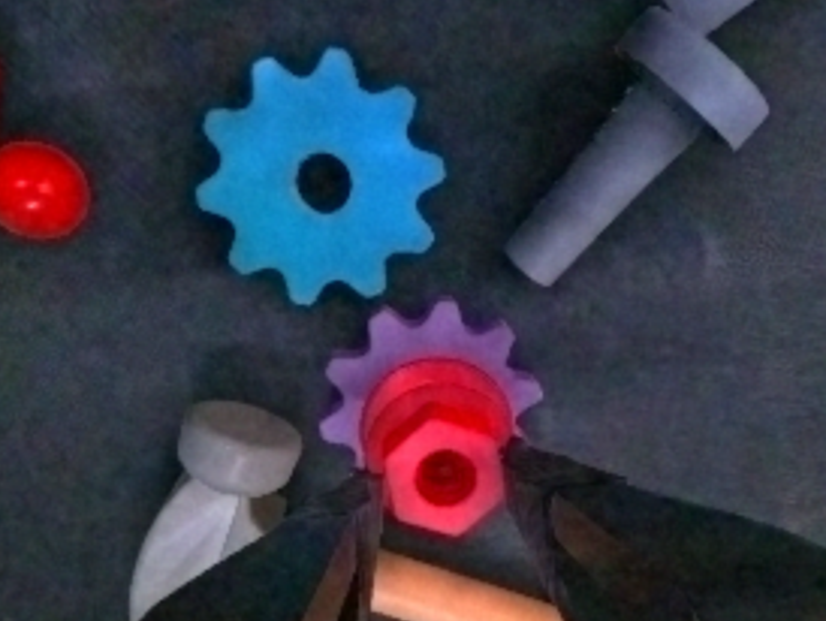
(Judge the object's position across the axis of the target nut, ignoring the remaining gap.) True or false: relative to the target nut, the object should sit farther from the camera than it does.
False
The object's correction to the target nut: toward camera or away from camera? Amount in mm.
Toward camera, 5.2 mm.
